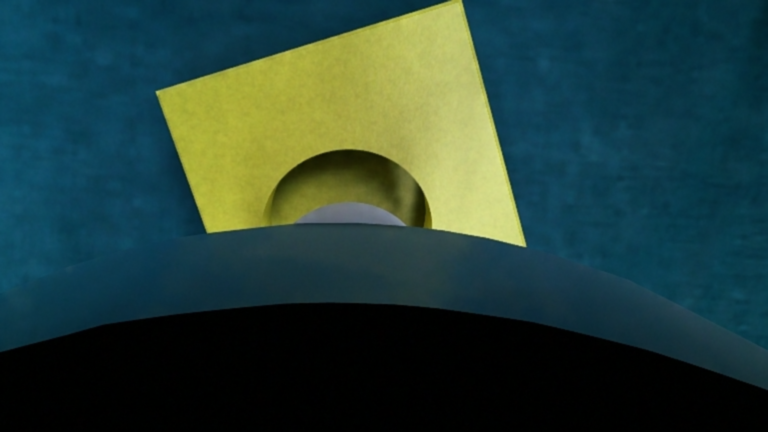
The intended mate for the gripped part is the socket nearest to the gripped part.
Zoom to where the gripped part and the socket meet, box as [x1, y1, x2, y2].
[220, 40, 600, 420]
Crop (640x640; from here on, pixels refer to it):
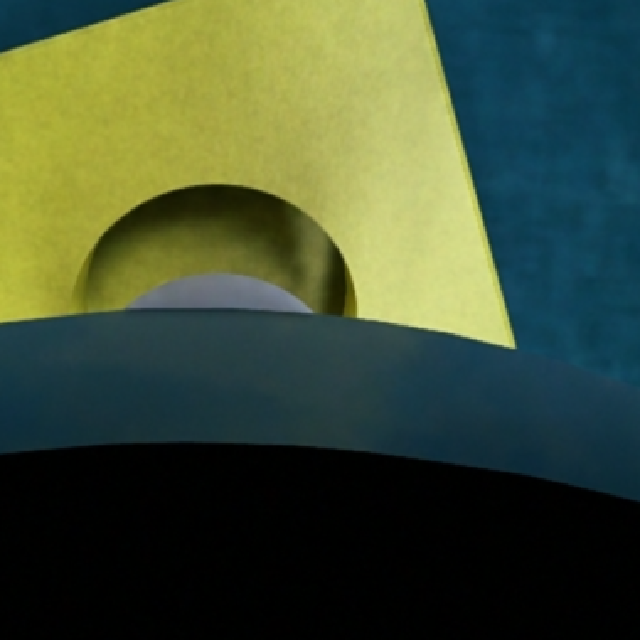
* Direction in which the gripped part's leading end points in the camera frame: [-0.05, -0.10, 0.99]
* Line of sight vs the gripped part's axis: 11°
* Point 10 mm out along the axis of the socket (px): (212, 334)
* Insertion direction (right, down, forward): [-0.03, -0.22, 0.98]
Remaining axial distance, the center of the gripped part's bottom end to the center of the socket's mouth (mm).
Unclear when looking along the axis: about 0 to 13 mm. A look from the side would help.
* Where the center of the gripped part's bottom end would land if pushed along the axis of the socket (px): (214, 388)
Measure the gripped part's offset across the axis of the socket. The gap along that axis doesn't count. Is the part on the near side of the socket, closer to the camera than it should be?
No
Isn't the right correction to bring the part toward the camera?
Yes
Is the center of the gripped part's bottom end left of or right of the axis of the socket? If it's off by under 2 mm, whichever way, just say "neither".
neither
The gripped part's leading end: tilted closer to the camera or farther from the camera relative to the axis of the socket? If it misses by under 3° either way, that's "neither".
Farther
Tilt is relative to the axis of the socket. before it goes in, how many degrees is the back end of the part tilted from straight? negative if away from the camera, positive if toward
+7°
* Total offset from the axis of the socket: 12.8 mm
